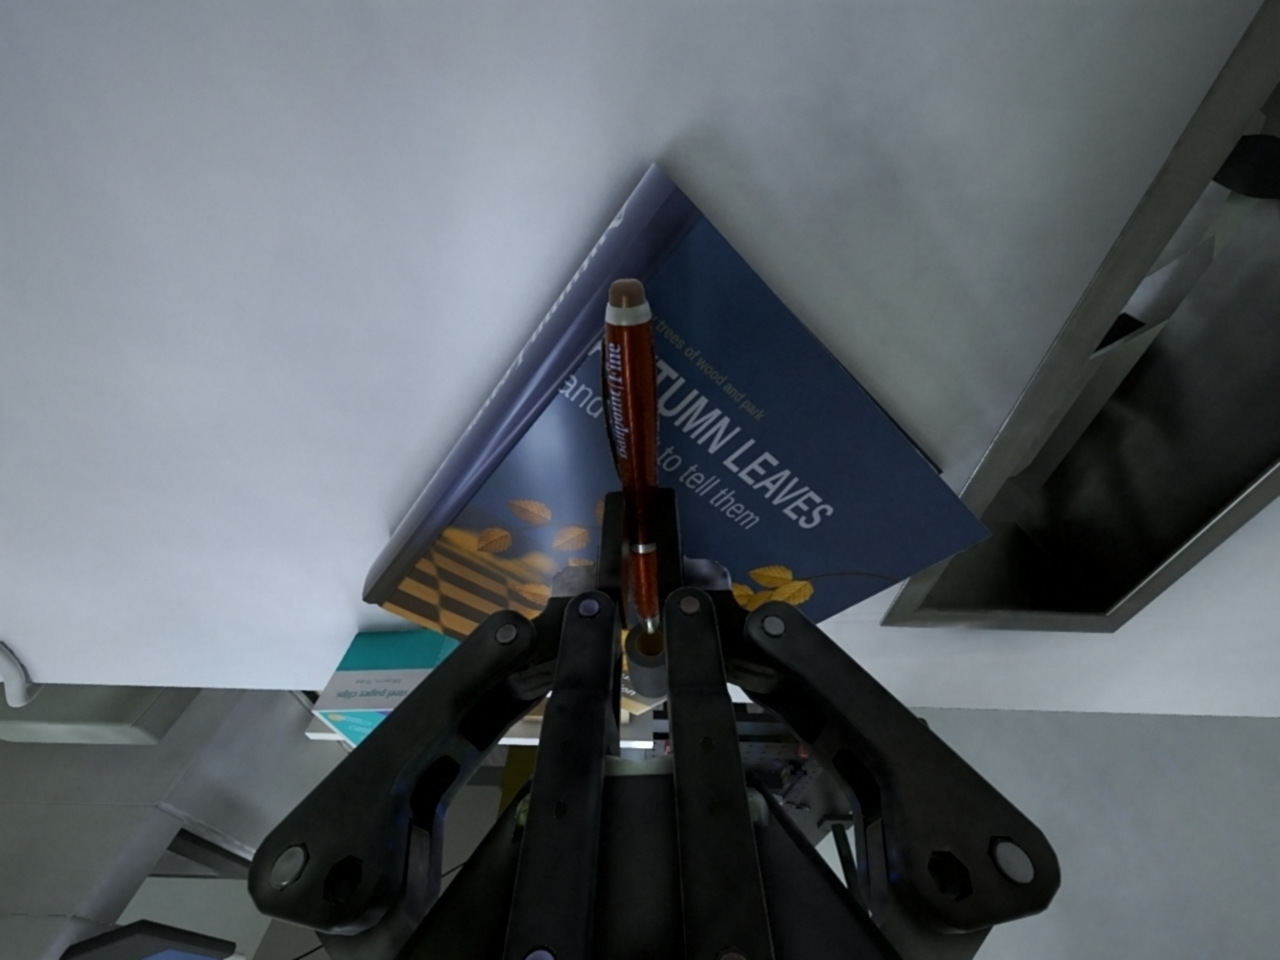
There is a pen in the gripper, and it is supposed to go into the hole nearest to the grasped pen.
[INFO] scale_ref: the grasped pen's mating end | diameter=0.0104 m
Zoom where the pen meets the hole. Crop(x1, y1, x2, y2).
crop(590, 570, 710, 690)
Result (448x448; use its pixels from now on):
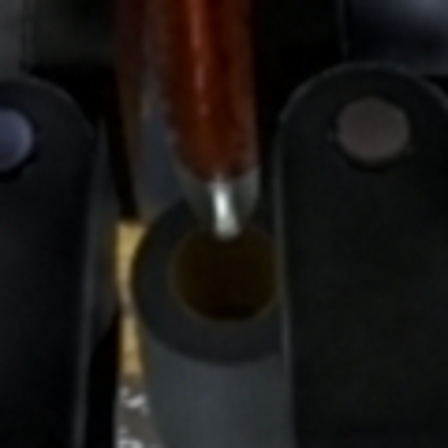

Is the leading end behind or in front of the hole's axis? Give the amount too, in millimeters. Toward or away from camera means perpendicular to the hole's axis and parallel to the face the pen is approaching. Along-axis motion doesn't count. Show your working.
Leading end at (224, 224), hole at (226, 272)
Gap along the axis ≈ 2.9 mm
Pushed straight in, it lands at (225, 239)
Its miss has a component of 33.2 px away from the viewer
Scale that way ≈ 8.09 px/mm
Offset = 33.2 / 8.09 = 4.1 mm
Final answer: Behind, 4.1 mm
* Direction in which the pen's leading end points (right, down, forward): [0.06, 0.79, 0.61]
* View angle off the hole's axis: 32°
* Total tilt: 0°
